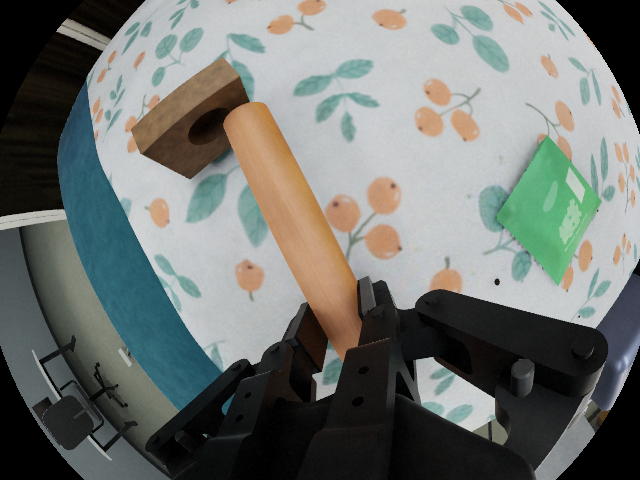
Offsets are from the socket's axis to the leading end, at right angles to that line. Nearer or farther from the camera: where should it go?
nearer

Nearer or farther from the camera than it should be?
farther

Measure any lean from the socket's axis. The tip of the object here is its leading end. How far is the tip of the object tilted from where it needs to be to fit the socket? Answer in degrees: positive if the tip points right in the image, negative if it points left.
+10°

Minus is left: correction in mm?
-19 mm

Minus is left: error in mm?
19 mm

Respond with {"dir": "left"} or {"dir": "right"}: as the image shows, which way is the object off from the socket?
{"dir": "right"}
